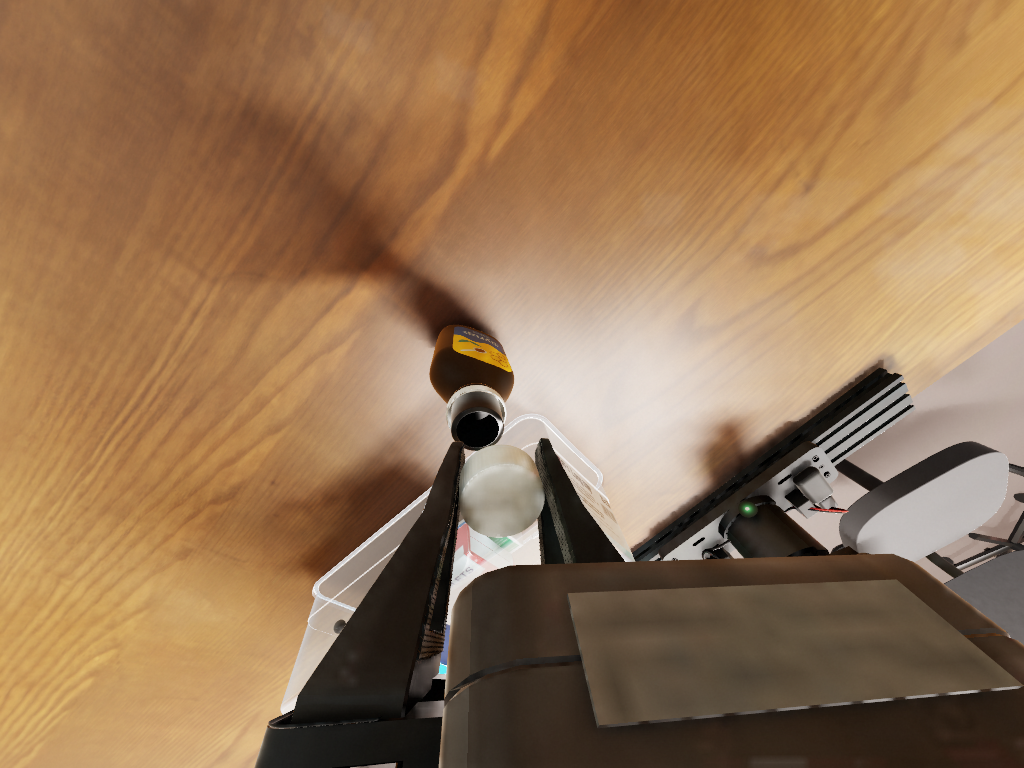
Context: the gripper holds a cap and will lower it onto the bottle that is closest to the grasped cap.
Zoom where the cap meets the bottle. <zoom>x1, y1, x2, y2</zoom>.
<zoom>390, 370, 580, 560</zoom>
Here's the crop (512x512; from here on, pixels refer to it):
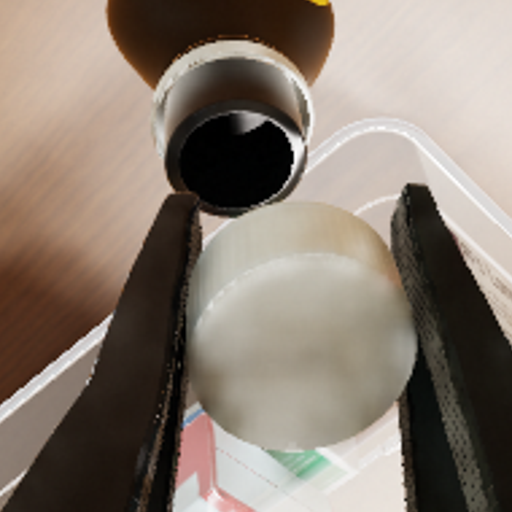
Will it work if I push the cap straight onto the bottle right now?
Not yet. Swing the cap's rear end 11 degrees further from the camera, pivoting on its leading end. Move the cap 6.2 mm to the left and 3.5 mm nearer to the camera. Then guide it straight on.
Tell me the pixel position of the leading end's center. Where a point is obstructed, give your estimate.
x=294, y=297
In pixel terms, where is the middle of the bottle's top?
x=236, y=162
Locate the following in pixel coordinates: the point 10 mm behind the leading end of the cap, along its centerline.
x=301, y=339
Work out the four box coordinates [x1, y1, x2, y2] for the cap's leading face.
[186, 200, 399, 389]
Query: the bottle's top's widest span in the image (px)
144 px
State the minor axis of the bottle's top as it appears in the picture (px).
119 px
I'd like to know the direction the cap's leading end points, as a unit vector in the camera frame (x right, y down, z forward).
[-0.13, -0.26, 0.96]
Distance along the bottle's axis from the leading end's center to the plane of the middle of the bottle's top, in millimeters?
30.8 mm
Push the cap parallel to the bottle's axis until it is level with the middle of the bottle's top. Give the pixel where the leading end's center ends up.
x=274, y=173
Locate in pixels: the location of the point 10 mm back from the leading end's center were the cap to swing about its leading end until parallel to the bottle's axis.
x=302, y=351
